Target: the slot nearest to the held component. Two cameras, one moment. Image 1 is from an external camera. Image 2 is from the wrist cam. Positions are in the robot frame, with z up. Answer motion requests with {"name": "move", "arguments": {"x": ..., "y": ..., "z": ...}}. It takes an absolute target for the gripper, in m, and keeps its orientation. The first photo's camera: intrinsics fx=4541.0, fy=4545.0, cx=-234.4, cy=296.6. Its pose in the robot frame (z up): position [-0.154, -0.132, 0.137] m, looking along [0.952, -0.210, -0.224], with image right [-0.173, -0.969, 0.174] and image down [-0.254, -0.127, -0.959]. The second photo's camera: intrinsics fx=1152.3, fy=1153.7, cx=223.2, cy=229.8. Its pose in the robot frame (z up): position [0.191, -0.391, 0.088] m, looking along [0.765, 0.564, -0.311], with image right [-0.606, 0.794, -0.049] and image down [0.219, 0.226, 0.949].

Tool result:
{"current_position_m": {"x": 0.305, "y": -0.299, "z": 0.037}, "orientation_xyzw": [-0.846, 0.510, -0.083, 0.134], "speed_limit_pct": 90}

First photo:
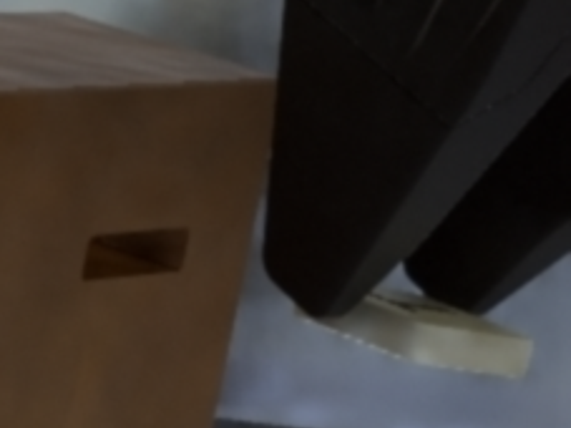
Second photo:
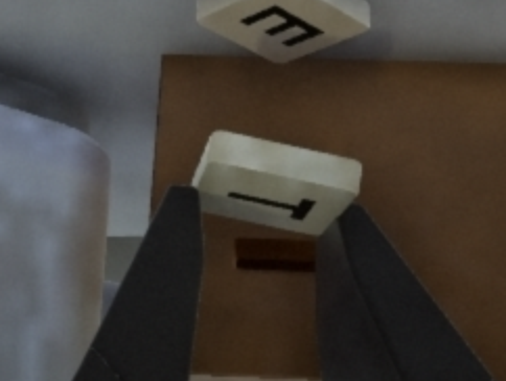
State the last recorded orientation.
[-0.846, 0.510, -0.083, 0.134]
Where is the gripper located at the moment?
{"x": 0.305, "y": -0.299, "z": 0.037}
